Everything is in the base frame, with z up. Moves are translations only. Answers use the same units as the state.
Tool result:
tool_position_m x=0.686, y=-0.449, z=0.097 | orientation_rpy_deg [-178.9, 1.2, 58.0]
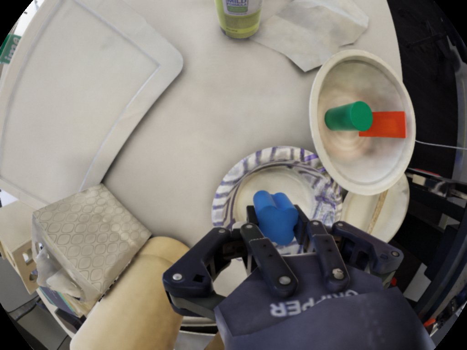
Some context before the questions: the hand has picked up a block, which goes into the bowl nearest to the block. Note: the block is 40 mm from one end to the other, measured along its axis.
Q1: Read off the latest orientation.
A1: [-178.9, 1.2, 58.0]
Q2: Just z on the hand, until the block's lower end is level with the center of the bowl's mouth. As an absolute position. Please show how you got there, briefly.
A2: Now at x=0.686, y=-0.449, z=0.097
Move by x=0.000, y=0.000, z=-0.002
x: 0.686 + 0.000 = 0.686
y: -0.449 + 0.000 = -0.449
z: 0.097 - 0.002 = 0.095
Answer: x=0.686, y=-0.449, z=0.095
